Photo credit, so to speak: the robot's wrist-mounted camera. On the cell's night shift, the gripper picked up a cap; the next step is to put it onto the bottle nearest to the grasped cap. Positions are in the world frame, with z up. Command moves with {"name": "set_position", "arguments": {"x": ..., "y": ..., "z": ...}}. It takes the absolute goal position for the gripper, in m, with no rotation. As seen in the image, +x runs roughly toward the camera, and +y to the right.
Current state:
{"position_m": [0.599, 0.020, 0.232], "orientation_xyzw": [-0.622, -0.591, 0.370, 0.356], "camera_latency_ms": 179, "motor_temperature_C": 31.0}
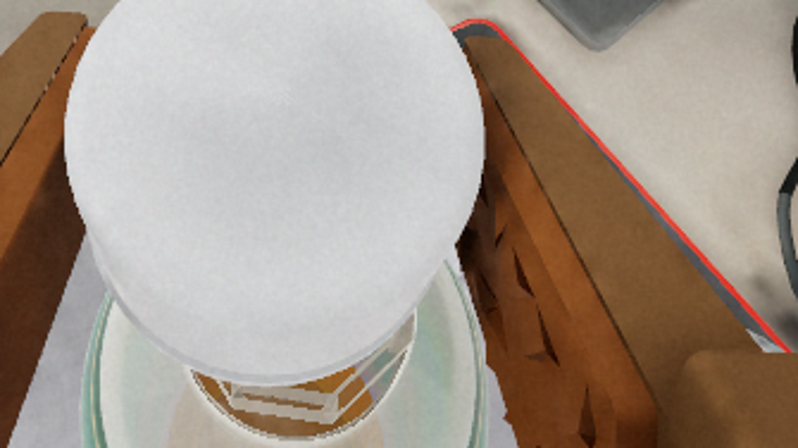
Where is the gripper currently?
[0.599, 0.020, 0.232]
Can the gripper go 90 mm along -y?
{"name": "set_position", "arguments": {"x": 0.599, "y": -0.070, "z": 0.232}}
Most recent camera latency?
179 ms
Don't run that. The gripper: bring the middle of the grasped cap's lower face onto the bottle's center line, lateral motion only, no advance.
{"name": "set_position", "arguments": {"x": 0.602, "y": 0.023, "z": 0.232}}
